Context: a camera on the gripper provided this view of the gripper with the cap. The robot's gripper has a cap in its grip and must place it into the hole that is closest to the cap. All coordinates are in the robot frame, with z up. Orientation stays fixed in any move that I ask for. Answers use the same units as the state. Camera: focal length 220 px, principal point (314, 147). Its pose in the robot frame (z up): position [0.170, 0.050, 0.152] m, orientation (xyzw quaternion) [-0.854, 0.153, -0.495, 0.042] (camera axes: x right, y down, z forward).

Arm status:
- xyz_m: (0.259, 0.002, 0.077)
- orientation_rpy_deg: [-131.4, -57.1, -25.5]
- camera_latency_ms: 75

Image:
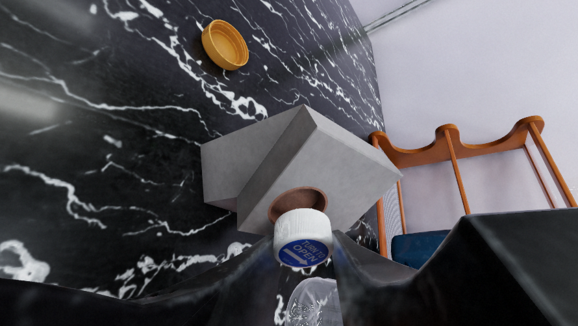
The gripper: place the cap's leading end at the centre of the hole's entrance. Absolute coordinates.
(0.261, 0.011, 0.076)
